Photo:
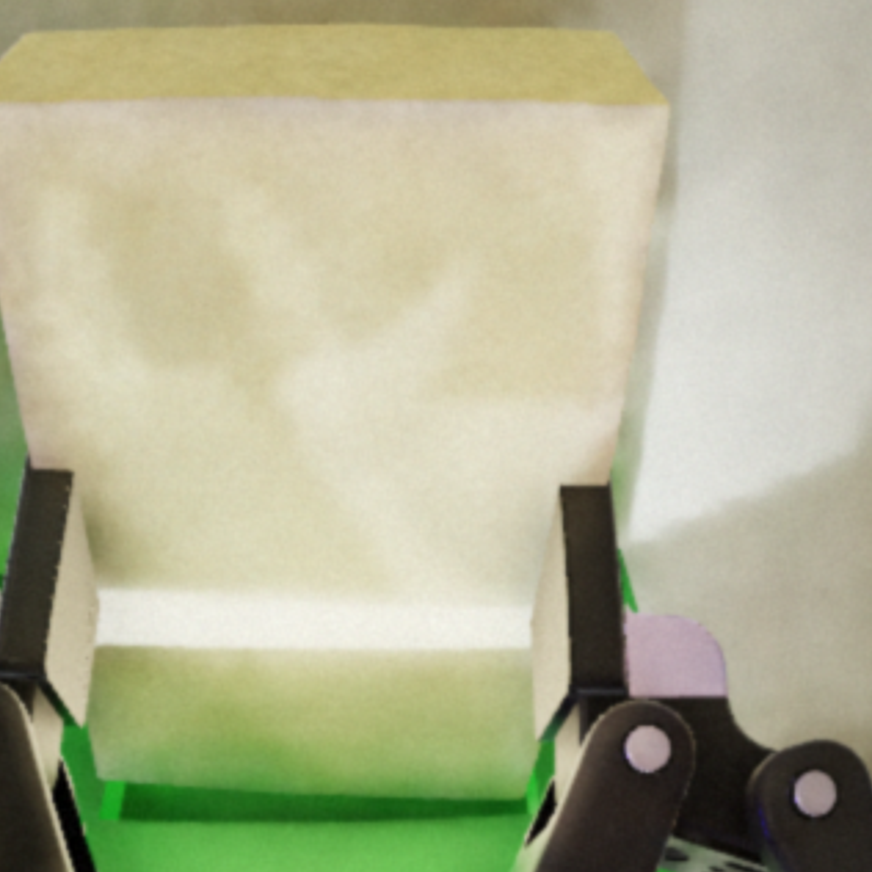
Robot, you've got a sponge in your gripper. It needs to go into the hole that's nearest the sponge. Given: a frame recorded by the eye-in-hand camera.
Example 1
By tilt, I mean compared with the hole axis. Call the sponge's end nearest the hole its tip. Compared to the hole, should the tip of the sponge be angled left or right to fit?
Right.
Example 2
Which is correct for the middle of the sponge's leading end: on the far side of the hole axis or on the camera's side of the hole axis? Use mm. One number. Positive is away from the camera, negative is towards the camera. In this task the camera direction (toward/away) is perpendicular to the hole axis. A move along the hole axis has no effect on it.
-0.2
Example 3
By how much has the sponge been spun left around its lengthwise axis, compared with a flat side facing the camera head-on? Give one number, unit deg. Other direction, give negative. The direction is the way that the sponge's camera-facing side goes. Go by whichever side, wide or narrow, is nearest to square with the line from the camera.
+1
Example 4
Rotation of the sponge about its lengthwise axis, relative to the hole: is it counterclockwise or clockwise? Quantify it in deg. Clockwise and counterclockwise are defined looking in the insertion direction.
clockwise, 1 degree
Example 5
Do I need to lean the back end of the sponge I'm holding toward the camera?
No.
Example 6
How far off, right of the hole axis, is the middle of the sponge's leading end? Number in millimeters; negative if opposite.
-0.6
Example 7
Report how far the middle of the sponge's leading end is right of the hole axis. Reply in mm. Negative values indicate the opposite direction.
-0.6
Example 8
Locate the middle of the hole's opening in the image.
(319, 757)
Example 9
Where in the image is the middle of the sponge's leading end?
(314, 737)
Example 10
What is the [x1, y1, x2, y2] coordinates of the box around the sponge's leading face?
[97, 671, 525, 800]
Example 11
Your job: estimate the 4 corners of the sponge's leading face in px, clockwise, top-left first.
(122, 671), (514, 685), (525, 800), (97, 783)
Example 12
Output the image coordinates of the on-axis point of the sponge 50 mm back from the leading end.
(320, 509)
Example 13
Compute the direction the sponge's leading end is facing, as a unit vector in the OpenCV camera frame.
[0.07, 0.83, 0.55]
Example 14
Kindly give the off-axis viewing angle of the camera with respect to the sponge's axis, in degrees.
37 degrees
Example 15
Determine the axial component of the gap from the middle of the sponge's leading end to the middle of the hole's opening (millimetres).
5.7 mm
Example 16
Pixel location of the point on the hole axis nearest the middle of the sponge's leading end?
(318, 736)
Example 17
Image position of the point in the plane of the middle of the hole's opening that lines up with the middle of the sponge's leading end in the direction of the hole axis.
(316, 759)
